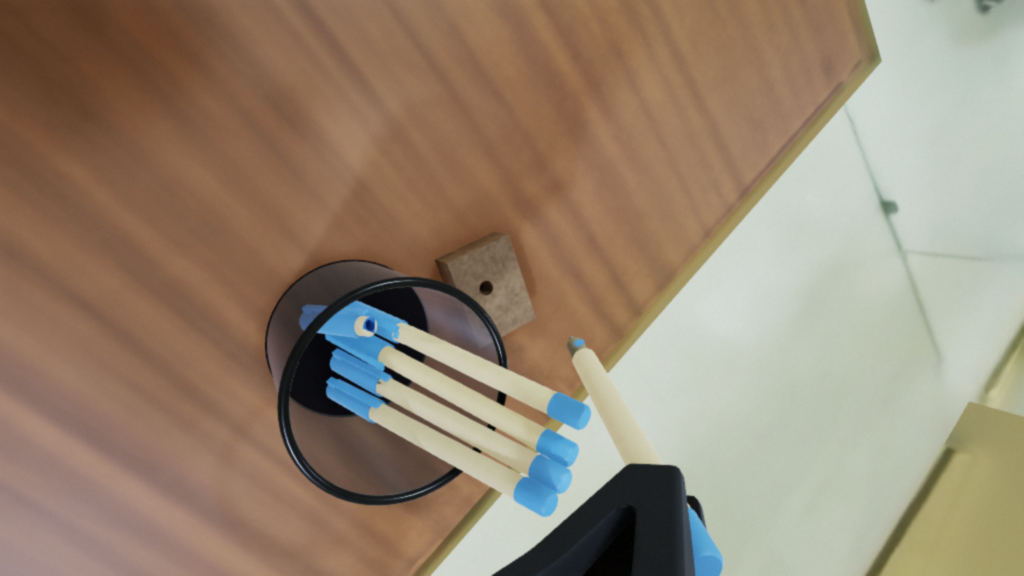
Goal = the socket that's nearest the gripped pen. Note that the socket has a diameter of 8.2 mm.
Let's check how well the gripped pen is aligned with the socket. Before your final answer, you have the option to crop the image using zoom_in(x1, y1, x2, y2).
zoom_in(410, 190, 640, 420)
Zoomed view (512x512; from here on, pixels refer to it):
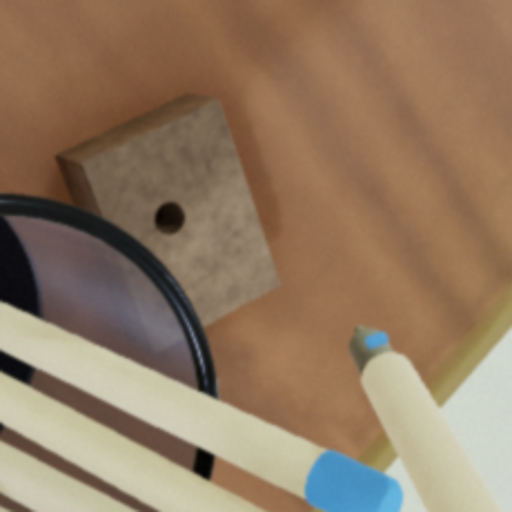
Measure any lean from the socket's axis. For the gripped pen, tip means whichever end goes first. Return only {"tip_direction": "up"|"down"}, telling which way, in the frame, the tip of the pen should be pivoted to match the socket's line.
{"tip_direction": "down"}
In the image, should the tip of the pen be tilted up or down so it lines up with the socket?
down
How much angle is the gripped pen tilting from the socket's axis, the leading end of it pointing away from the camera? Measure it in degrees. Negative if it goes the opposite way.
16
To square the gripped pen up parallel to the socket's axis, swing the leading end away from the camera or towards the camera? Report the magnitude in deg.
16° towards
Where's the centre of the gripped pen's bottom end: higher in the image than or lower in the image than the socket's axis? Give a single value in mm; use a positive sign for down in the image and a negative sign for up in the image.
7.5
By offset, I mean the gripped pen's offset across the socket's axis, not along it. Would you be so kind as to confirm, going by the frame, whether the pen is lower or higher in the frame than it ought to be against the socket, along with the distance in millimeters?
Lower, 7.5 mm
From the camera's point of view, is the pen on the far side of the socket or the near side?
The near side
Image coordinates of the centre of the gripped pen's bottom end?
[358, 328]
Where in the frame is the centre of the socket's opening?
[169, 218]
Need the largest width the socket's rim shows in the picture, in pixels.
33
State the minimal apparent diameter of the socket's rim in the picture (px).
29
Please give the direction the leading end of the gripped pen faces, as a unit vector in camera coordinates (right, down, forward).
[-0.13, -0.32, 0.94]
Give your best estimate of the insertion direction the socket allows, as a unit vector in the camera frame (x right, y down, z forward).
[-0.48, -0.15, 0.87]
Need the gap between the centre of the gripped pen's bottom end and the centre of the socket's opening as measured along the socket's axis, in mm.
91.2
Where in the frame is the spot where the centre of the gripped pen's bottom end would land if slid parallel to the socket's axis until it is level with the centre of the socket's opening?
[146, 242]
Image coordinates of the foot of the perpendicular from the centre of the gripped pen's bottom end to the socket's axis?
[387, 295]
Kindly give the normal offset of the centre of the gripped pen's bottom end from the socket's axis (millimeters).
8.4
